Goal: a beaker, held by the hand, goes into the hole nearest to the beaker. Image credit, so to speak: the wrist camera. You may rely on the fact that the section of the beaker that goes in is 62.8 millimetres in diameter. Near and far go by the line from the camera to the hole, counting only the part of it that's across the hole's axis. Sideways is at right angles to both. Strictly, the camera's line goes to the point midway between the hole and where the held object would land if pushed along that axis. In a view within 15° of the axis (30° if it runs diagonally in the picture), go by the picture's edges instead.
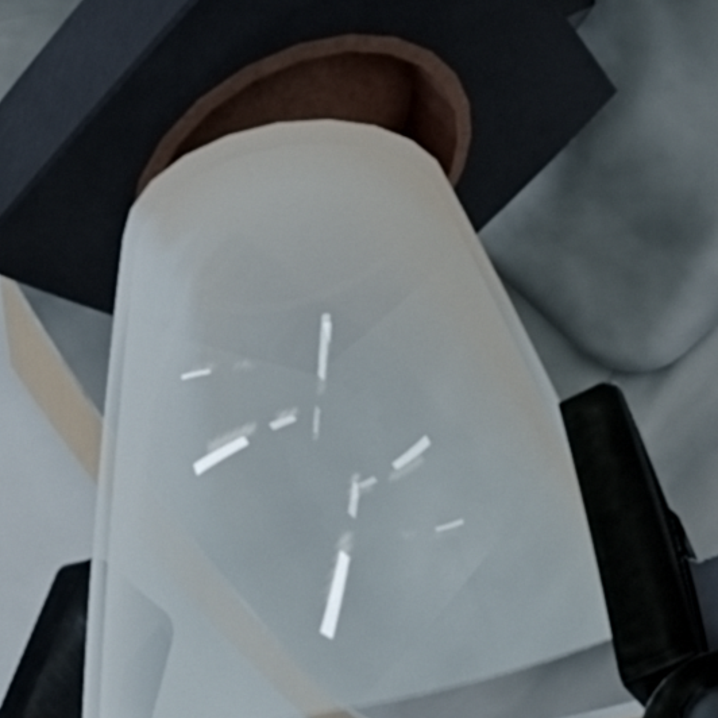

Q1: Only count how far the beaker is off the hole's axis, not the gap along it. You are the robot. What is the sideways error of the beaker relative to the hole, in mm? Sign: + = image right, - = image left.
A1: -8 mm
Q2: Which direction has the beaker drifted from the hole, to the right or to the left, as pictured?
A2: It has drifted to the left.
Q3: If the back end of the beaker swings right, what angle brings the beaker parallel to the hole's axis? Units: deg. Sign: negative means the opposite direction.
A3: 14
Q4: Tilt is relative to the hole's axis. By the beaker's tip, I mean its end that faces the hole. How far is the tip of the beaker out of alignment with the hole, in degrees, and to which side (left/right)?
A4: 14 degrees, right
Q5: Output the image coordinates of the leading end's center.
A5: [291, 240]
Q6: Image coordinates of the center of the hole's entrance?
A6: [313, 194]
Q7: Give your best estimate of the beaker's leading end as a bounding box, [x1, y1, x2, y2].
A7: [123, 119, 451, 325]
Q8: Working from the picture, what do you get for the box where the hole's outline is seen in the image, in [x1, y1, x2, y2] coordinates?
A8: [148, 51, 457, 305]
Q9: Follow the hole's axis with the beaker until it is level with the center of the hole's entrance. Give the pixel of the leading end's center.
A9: [273, 206]
